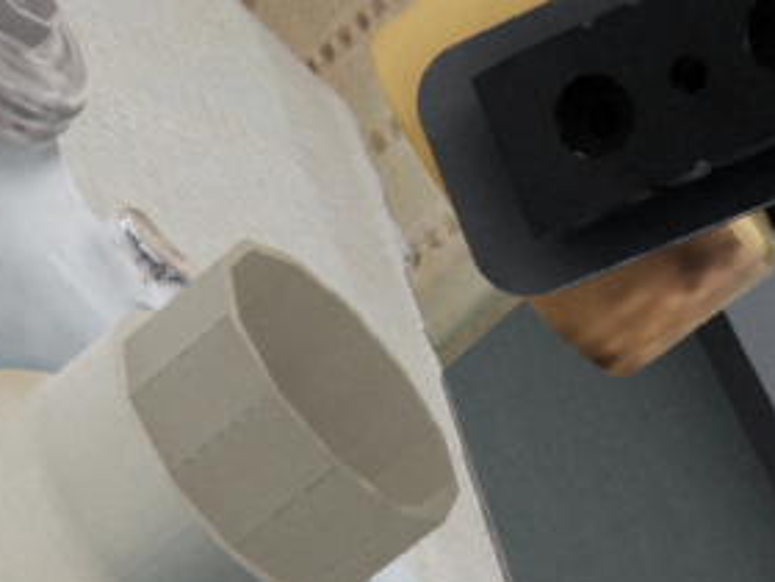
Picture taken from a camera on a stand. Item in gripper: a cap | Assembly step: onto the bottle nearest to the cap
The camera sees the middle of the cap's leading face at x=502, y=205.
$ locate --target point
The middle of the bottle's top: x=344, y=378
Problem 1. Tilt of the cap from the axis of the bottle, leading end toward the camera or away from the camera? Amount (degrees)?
Toward, 3°
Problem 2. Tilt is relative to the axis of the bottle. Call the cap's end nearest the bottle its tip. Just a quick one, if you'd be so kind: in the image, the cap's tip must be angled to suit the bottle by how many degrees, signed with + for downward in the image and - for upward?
+2°
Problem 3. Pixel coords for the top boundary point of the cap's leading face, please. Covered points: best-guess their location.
x=374, y=34
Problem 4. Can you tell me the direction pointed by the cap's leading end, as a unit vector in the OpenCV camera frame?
[-0.77, 0.57, 0.29]
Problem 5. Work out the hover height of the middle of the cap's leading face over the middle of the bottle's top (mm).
23.4 mm
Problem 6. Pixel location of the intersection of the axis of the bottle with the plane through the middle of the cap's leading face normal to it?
x=523, y=233
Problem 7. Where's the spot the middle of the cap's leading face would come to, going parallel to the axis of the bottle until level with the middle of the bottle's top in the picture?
x=325, y=352
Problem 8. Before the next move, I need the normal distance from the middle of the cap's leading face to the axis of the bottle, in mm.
3.3 mm
